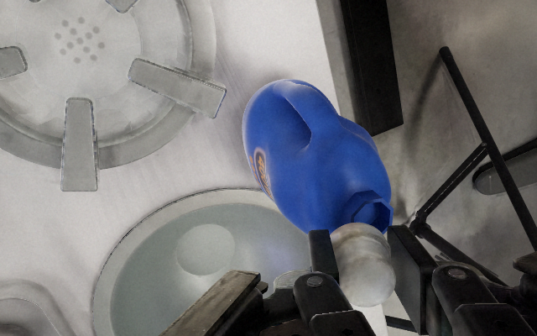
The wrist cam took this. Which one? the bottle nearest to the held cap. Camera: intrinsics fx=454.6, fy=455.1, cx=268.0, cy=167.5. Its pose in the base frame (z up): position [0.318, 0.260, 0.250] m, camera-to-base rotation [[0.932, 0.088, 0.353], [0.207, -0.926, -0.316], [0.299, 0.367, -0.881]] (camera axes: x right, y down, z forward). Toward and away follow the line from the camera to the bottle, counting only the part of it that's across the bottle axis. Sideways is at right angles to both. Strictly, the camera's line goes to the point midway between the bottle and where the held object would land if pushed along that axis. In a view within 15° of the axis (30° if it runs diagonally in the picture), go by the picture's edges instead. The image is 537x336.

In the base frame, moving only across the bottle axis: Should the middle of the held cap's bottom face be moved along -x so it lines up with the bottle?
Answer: No
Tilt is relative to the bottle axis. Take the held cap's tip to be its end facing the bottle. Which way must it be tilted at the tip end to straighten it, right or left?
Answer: left
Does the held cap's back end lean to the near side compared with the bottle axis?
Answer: Yes
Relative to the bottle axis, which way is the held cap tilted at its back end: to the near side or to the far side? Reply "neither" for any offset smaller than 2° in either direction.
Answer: Near side
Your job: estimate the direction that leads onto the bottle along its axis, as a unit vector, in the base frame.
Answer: [0.00, 0.00, -1.00]
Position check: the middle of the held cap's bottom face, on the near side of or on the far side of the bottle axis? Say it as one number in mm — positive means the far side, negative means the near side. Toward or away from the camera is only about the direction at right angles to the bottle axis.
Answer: 0
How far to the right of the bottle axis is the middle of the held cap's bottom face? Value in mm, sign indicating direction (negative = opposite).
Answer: -13
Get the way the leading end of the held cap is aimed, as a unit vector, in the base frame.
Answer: [0.34, -0.07, -0.94]
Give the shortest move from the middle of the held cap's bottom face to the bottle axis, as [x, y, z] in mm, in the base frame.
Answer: [7.4, 10.8, 0.0]
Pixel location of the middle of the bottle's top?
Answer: (372, 220)
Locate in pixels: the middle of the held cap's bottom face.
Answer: (355, 252)
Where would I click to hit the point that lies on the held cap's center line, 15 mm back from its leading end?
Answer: (362, 270)
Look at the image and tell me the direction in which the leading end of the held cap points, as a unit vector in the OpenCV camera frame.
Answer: [0.02, -0.25, 0.97]
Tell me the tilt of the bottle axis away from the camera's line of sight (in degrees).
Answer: 42
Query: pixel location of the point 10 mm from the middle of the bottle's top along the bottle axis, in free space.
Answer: (385, 233)
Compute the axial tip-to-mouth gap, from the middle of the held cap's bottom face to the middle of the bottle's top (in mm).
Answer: 6
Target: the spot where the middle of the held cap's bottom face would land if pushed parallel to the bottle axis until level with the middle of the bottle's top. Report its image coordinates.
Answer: (348, 244)
